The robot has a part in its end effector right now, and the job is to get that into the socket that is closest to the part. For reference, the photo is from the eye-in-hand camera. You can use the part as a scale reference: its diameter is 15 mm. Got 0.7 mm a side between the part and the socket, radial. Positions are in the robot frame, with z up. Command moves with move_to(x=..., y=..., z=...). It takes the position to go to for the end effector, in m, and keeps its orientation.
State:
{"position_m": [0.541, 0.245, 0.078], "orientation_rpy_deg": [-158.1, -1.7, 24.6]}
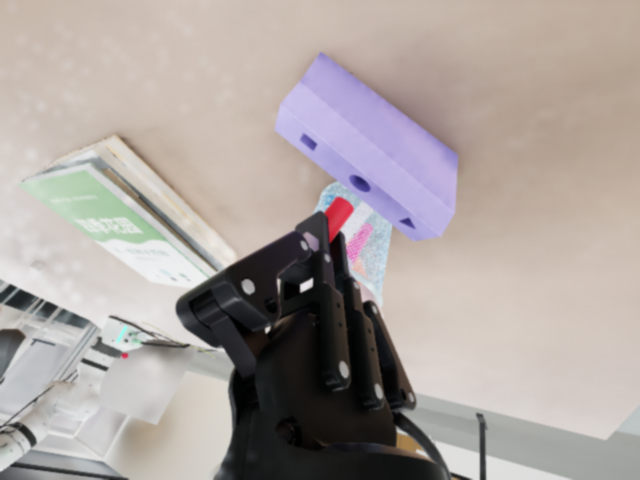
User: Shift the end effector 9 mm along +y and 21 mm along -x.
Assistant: move_to(x=0.520, y=0.254, z=0.078)
